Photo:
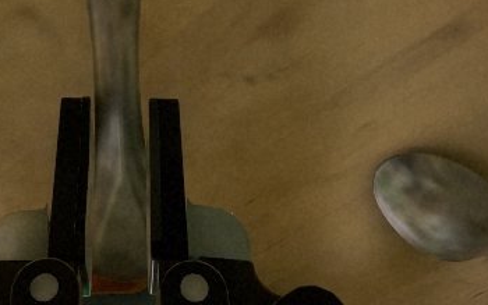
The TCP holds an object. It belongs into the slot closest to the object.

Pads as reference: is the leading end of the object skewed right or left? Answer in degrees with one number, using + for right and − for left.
2

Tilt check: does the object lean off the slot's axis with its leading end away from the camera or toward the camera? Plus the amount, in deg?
Away, 6°

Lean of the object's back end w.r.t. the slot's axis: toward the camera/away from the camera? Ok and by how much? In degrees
Toward, 6°

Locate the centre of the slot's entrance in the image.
(93, 279)

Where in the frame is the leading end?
(126, 277)

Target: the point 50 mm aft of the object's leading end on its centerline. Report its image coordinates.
(121, 184)

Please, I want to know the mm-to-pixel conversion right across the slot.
3.2

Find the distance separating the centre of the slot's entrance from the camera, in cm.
21.9 cm

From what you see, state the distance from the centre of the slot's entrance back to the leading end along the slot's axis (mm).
0 mm

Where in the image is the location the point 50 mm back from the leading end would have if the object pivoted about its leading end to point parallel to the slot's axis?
(120, 168)

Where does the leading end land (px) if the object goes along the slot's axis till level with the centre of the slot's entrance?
(126, 278)

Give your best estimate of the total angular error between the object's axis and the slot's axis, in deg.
6°
